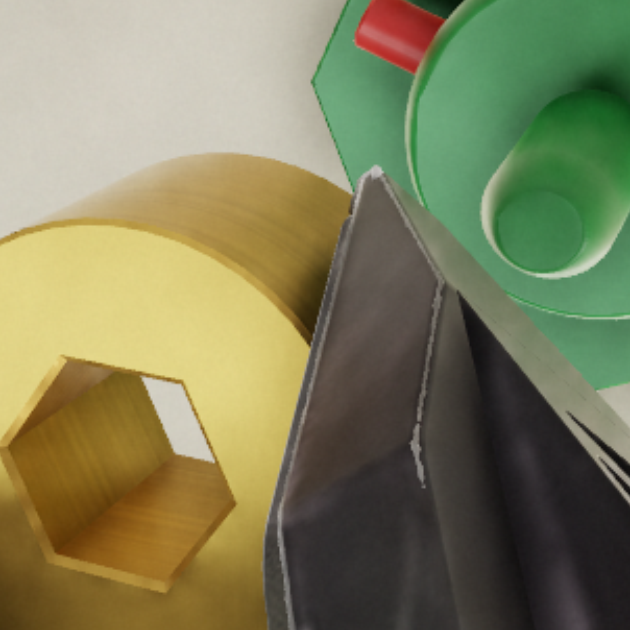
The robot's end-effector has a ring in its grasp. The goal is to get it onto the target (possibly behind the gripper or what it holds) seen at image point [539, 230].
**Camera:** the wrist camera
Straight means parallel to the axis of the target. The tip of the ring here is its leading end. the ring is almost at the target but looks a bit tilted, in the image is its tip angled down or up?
its tip is angled down.
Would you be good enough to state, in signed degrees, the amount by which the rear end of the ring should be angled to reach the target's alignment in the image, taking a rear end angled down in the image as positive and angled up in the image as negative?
+7°
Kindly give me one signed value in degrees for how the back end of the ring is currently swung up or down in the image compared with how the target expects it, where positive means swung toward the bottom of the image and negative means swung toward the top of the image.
-7°
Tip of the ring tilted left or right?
Right
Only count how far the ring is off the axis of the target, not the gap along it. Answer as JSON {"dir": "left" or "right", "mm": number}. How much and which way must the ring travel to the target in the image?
{"dir": "right", "mm": 11.6}
